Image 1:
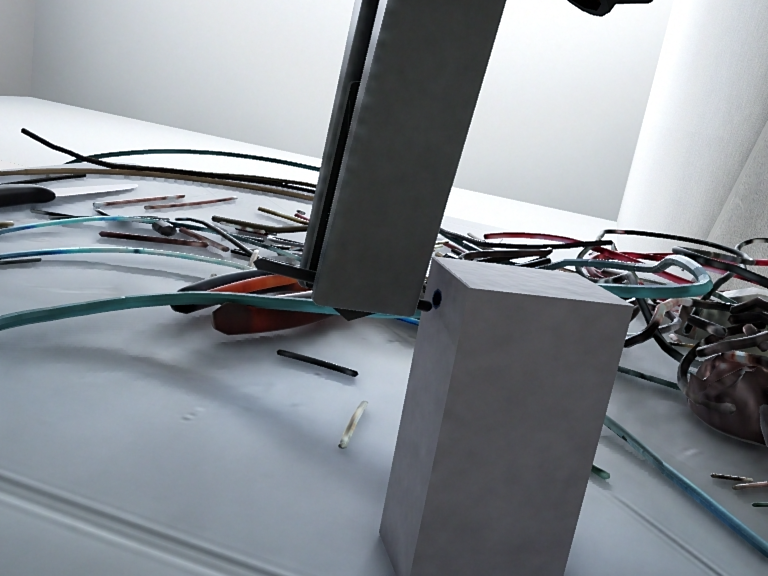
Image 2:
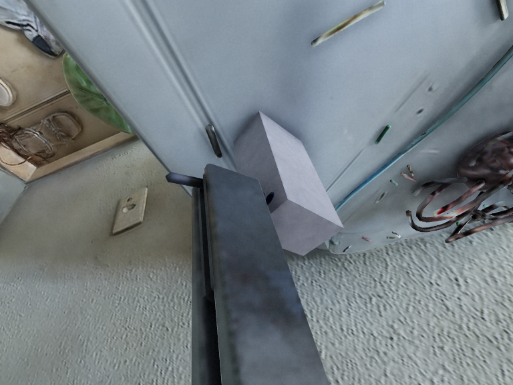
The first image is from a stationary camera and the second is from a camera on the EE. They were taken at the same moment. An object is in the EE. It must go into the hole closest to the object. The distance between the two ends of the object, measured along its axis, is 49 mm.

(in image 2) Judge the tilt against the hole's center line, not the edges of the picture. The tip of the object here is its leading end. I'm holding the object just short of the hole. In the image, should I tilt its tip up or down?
Down
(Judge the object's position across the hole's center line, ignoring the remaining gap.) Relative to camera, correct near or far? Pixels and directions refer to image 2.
Near
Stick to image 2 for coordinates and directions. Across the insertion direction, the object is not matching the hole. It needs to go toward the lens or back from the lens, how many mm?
Toward the lens, 2.6 mm.
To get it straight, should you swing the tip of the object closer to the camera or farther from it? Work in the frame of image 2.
closer
